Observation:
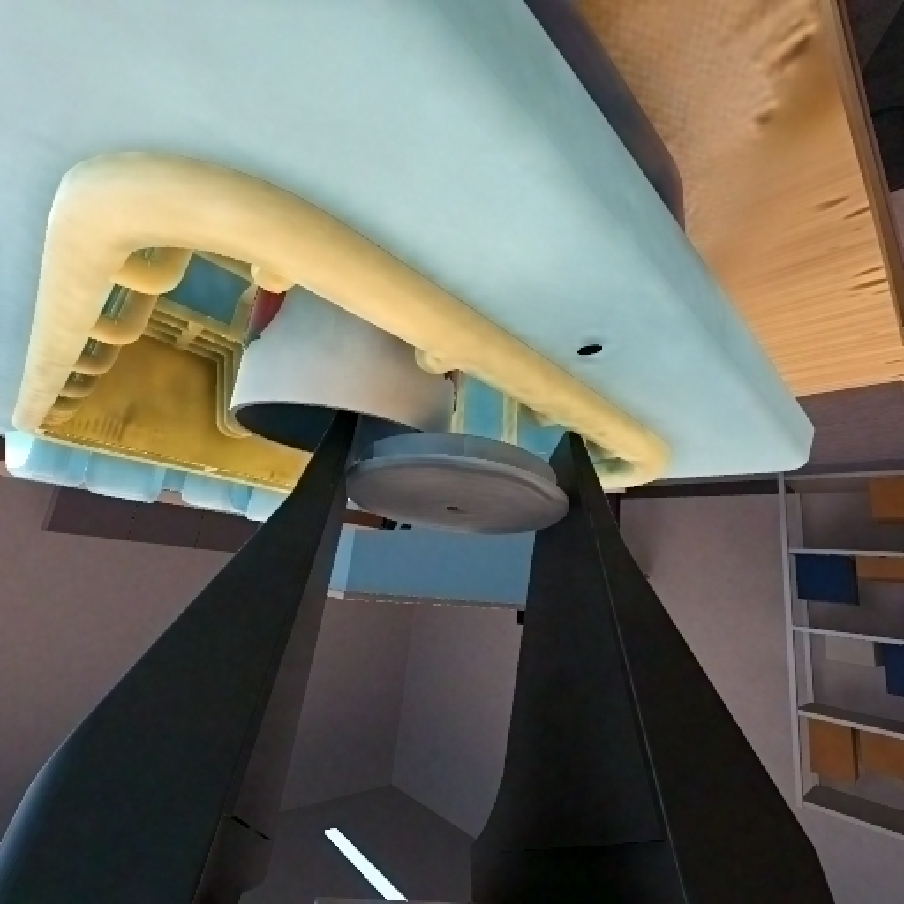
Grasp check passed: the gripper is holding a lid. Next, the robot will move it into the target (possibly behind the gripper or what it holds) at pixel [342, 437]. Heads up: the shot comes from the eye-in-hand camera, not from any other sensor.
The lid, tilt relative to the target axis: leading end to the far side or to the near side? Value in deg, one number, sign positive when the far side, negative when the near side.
9
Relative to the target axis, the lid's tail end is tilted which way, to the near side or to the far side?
Near side
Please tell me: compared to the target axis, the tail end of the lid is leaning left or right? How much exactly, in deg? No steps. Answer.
Left, 1°
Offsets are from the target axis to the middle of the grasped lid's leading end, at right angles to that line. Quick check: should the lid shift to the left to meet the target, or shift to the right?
It should shift to the left.
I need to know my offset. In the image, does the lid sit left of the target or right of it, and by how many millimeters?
Right of it, 24.9 mm
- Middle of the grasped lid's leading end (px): (457, 474)
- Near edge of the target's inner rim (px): (332, 404)
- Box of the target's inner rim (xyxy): [234, 400, 441, 462]
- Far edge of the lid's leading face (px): (443, 501)
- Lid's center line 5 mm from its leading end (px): (454, 496)
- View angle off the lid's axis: 70°
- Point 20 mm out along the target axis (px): (325, 533)
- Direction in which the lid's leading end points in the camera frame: [0.11, -0.91, 0.39]
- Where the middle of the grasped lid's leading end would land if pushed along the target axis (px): (459, 454)
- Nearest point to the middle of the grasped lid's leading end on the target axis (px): (339, 457)
